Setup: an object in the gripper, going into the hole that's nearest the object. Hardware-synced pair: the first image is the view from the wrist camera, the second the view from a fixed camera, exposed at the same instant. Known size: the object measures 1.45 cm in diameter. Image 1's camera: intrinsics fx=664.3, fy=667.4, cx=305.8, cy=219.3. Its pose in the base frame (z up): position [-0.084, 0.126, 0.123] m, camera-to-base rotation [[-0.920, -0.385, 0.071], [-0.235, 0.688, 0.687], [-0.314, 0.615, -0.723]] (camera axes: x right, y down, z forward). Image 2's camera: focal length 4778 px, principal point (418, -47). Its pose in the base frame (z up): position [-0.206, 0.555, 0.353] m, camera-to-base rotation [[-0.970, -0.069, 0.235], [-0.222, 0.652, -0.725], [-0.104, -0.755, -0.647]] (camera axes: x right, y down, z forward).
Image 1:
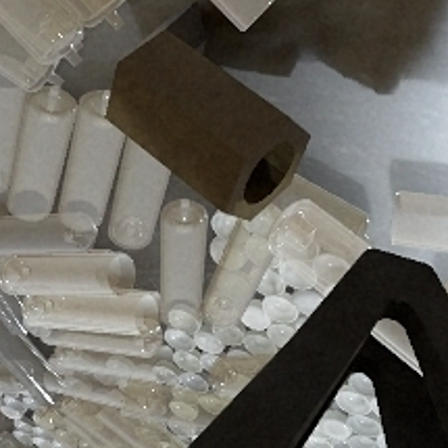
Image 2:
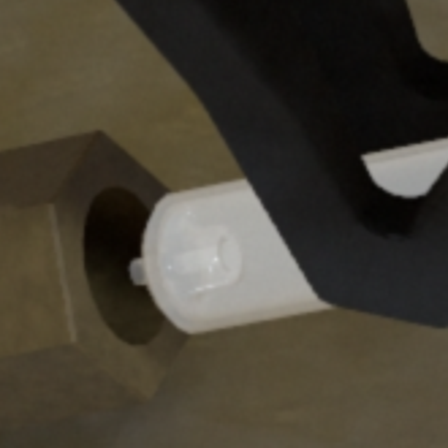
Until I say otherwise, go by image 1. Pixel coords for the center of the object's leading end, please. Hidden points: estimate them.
(270, 210)

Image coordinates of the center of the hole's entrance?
(269, 173)

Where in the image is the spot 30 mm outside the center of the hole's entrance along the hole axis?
(375, 253)

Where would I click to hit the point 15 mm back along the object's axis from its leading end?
(321, 251)

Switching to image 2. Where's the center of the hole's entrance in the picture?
(126, 265)

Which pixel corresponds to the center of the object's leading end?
(136, 272)

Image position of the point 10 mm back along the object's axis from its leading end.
(220, 256)

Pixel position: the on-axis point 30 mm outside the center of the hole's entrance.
(378, 215)

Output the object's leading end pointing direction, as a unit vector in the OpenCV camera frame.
[-0.87, 0.19, 0.45]

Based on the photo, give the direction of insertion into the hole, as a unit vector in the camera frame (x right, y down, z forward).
[-0.87, 0.20, 0.45]

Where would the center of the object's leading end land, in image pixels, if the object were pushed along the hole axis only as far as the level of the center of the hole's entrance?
(95, 280)

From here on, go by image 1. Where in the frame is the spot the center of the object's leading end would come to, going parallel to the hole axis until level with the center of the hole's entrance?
(254, 198)

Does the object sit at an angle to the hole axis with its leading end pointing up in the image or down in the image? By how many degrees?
0°

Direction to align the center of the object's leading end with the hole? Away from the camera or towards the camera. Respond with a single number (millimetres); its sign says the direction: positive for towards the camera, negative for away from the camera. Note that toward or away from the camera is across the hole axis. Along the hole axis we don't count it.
+1.7

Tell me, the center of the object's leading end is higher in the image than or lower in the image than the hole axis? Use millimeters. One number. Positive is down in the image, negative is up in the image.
+6.5
